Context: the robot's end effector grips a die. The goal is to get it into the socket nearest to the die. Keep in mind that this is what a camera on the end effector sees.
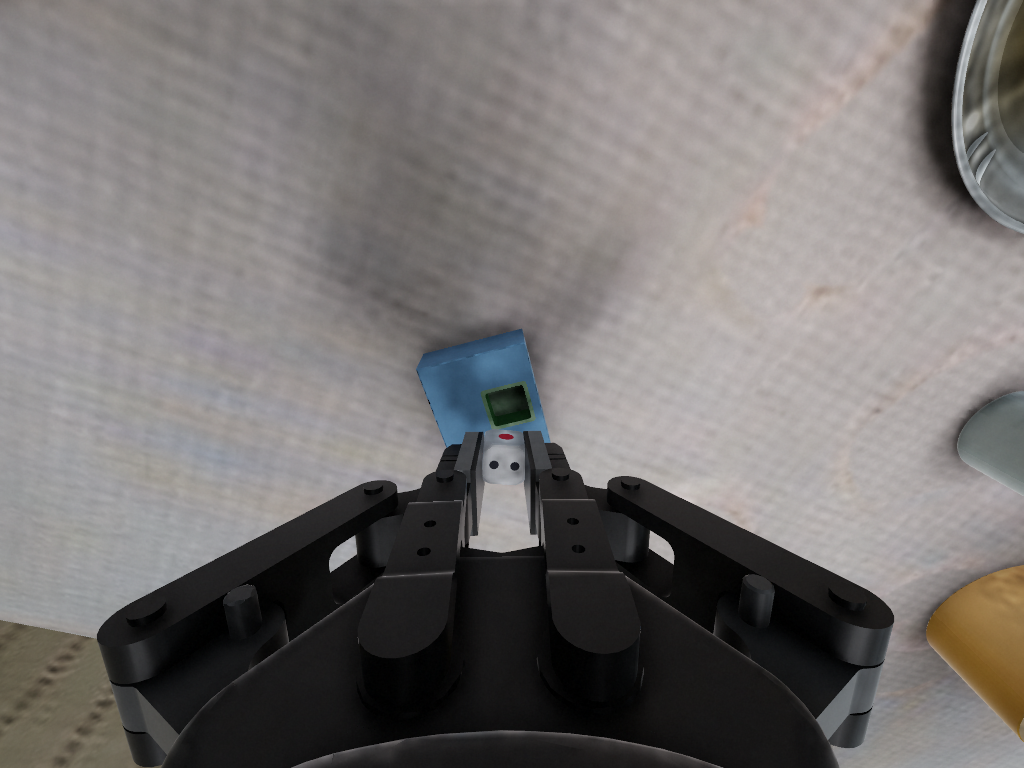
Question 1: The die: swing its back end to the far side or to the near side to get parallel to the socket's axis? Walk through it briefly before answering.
Leading end at [503, 448]
10 mm back along its center line: [504, 459]
If it were straight, that would be at [504, 463]
The difference has a component of 3.7 px to the near side
At about 2.2 px/mm, that's 3.7 / 2.2 = 1.7 mm
Its back end leans asin(1.7 / 10) = 10° that way, so its leading end points to the far side
Answer: Far side
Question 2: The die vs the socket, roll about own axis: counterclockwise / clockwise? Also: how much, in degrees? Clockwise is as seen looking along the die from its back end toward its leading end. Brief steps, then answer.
Across its leading end, its midline runs from [483, 446] to [524, 449]
Matched to the socket, that would run from [484, 453] to [523, 443]
So it's rolled about 20° clockwise
Answer: 20° clockwise
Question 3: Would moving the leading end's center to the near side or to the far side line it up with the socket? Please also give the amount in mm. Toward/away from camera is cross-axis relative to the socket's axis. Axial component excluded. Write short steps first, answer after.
Leading end at [503, 448], socket at [508, 406]
Gap along the axis ≈ 21.1 mm
Pushed straight in, it lands at [503, 421]
Its miss has a component of 15.0 px to the far side
Scale that way ≈ 1.98 px/mm
Offset = 15.0 / 1.98 = 7.6 mm
Answer: 7.6 mm to the near side
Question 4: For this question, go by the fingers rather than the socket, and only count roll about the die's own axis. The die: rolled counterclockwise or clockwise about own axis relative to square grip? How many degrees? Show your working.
Across its leading end, its midline runs from [483, 446] to [524, 449]
Square in the fingers, that would run from [483, 448] to [524, 447]
So it's rolled about 6° clockwise
Answer: 6° clockwise
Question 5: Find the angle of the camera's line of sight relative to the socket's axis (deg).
28
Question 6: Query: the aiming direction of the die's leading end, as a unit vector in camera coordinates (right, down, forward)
[-0.03, -0.26, 0.96]
